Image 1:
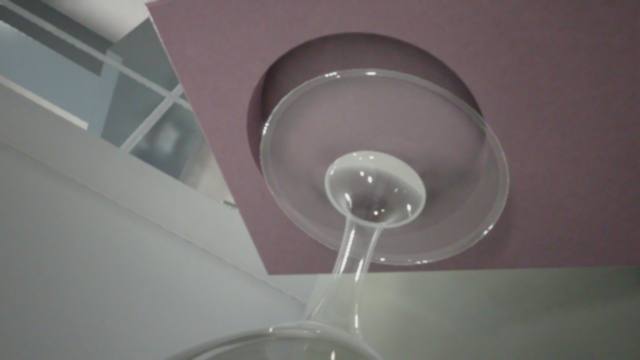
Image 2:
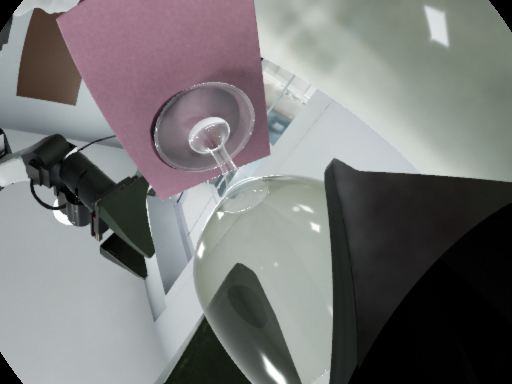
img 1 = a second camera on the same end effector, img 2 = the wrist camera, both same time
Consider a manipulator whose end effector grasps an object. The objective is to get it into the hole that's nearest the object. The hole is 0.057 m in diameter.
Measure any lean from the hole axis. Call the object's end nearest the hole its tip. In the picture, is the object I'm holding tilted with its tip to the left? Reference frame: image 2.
Yes
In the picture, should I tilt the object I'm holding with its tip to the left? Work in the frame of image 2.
No
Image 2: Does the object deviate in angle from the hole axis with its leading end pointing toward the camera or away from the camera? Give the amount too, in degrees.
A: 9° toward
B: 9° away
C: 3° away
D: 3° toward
D
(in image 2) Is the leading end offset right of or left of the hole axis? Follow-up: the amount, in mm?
right, 4 mm
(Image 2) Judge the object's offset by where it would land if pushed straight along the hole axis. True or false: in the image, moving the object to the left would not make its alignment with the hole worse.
True
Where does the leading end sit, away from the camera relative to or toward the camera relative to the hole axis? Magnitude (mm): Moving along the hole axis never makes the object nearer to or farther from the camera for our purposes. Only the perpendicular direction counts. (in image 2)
toward, 4 mm
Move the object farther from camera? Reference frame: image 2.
Yes
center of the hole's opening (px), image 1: (361, 147)
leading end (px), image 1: (378, 176)
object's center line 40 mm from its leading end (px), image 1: (335, 322)
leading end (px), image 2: (206, 130)
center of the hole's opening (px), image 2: (199, 133)
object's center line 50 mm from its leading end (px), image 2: (247, 200)
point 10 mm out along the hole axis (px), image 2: (203, 142)
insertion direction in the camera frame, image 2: [-0.41, -0.71, 0.58]
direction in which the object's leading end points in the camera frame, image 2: [-0.46, -0.72, 0.52]
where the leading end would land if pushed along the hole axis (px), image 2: (203, 124)
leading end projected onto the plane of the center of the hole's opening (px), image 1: (382, 158)
